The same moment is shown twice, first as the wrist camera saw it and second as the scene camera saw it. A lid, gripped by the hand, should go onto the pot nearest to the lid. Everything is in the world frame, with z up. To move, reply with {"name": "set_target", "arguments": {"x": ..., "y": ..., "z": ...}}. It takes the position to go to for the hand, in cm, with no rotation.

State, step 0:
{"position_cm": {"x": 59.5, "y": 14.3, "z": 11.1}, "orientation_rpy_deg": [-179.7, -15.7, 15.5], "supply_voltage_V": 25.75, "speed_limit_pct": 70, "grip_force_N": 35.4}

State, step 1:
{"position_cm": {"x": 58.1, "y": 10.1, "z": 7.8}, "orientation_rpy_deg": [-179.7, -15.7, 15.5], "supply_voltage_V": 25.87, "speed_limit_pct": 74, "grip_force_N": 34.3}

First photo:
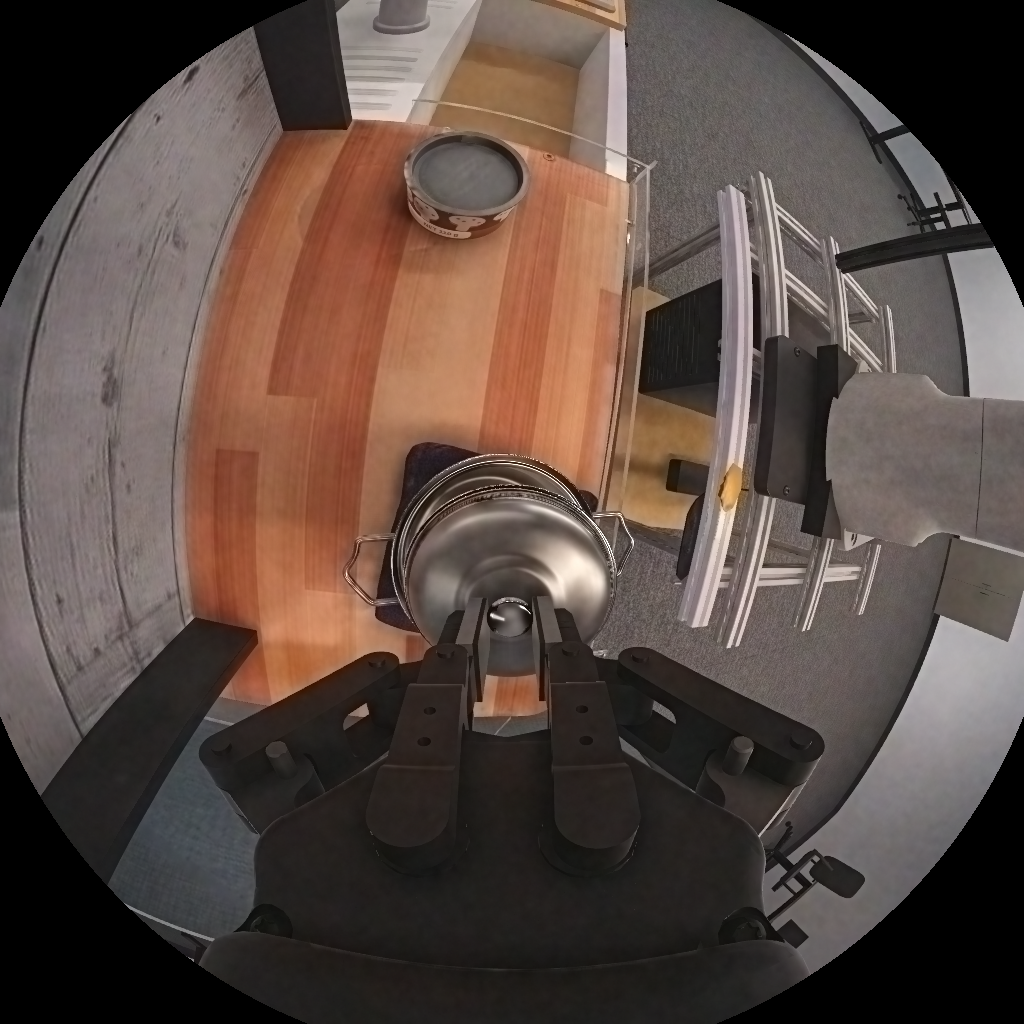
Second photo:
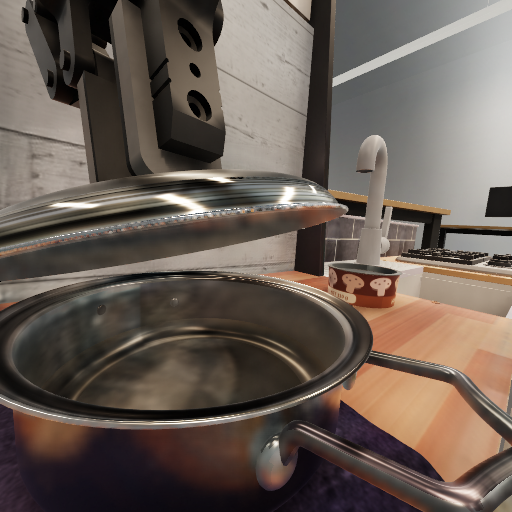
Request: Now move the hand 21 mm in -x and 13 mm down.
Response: {"name": "set_target", "arguments": {"x": 56.0, "y": 10.1, "z": 6.5}}
